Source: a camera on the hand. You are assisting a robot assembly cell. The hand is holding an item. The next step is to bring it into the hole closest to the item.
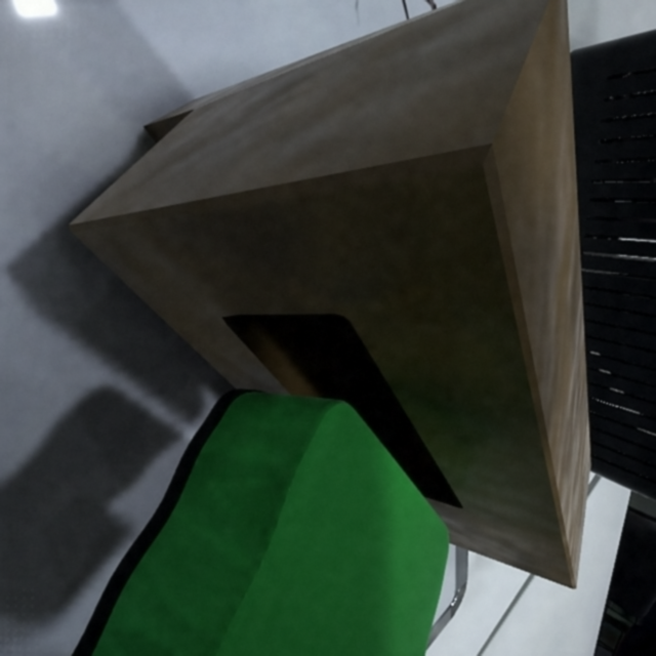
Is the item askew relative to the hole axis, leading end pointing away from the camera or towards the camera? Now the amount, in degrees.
Away, 1 degree
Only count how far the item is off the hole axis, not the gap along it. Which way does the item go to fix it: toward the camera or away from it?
Toward the camera, 7.6 mm.
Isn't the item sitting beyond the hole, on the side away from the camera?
Yes
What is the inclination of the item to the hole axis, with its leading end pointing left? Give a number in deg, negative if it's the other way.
+2
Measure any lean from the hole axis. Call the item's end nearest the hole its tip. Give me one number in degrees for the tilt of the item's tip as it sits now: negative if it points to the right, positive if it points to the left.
+2°
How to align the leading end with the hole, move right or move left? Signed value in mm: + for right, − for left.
-2.0
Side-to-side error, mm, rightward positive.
2.0 mm
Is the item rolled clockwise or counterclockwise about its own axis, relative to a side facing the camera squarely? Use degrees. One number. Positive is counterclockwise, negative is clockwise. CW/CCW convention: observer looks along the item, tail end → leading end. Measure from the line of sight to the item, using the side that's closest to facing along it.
+31
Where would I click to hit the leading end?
[358, 463]
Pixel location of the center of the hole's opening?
[360, 426]
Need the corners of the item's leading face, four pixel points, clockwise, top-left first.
[233, 376], [347, 391], [452, 529], [364, 502]
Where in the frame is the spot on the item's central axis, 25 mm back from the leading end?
[298, 625]
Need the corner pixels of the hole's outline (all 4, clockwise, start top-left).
[213, 309], [347, 316], [464, 509], [367, 479]
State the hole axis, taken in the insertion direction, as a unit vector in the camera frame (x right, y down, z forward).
[0.41, -0.77, 0.48]
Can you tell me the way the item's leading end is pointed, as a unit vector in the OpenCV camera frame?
[0.39, -0.77, 0.50]
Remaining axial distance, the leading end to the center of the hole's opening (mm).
3.6 mm
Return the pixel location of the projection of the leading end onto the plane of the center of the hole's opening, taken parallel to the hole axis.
[366, 444]
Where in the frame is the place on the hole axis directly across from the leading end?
[352, 446]
